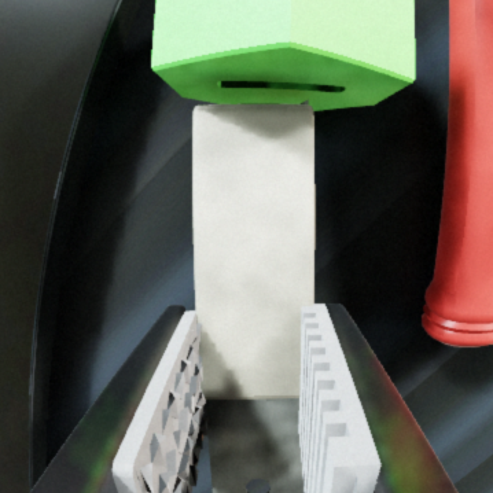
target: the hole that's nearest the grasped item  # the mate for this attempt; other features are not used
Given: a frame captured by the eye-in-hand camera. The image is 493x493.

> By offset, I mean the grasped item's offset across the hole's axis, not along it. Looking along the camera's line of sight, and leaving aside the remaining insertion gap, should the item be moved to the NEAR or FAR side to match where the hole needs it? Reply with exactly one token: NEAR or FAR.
FAR

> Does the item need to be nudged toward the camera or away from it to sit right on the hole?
Away from it

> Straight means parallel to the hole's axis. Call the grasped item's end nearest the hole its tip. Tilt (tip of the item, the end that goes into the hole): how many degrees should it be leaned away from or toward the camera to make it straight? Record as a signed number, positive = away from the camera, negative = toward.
-7°

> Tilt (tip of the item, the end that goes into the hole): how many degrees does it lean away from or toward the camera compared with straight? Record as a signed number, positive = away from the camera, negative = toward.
7°

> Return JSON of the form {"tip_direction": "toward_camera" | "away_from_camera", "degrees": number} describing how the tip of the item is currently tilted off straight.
{"tip_direction": "away_from_camera", "degrees": 7}

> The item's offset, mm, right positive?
-4.3 mm

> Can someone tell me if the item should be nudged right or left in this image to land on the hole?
It should be nudged right.
